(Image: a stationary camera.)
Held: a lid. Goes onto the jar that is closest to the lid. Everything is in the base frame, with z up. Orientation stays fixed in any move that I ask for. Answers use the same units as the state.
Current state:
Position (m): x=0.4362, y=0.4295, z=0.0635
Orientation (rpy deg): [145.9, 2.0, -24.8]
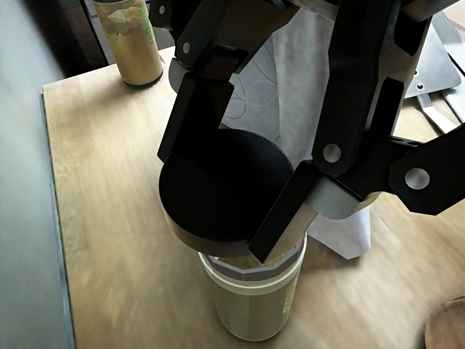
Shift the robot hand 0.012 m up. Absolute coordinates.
x=0.4362, y=0.4295, z=0.0755

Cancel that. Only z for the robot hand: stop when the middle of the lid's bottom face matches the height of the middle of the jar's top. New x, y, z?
x=0.4362, y=0.4295, z=0.0572
